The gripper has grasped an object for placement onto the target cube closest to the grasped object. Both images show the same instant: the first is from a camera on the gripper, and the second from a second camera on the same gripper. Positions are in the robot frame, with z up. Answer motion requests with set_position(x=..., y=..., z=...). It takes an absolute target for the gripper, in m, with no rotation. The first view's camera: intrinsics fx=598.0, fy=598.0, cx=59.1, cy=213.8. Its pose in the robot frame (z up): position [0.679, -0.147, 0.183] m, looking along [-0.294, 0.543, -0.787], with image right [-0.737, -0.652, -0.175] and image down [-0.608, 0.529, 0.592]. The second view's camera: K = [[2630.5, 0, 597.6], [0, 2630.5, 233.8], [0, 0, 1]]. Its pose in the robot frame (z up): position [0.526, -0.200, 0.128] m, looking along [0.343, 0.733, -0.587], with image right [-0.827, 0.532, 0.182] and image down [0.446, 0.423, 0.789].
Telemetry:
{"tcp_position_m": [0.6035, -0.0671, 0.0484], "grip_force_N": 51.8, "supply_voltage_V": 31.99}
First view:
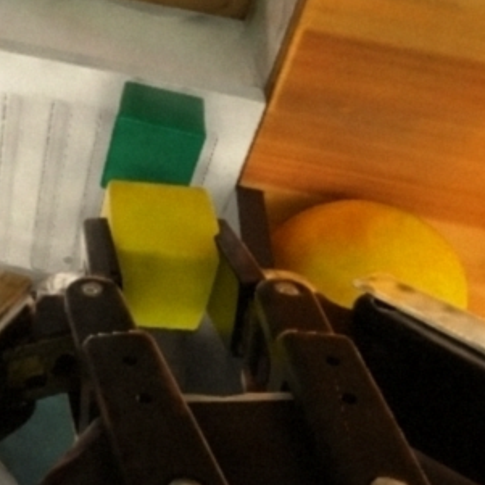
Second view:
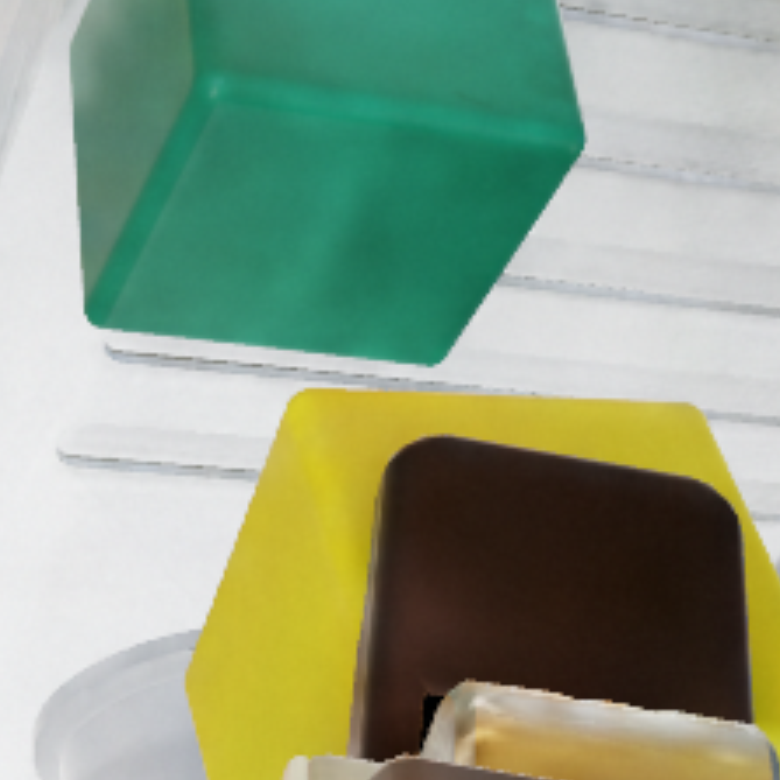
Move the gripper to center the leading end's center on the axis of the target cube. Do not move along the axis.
set_position(x=0.6065, y=-0.0693, z=0.0484)
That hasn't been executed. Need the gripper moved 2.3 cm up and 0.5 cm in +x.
set_position(x=0.6085, y=-0.0671, z=0.0714)
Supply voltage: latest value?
31.99 V
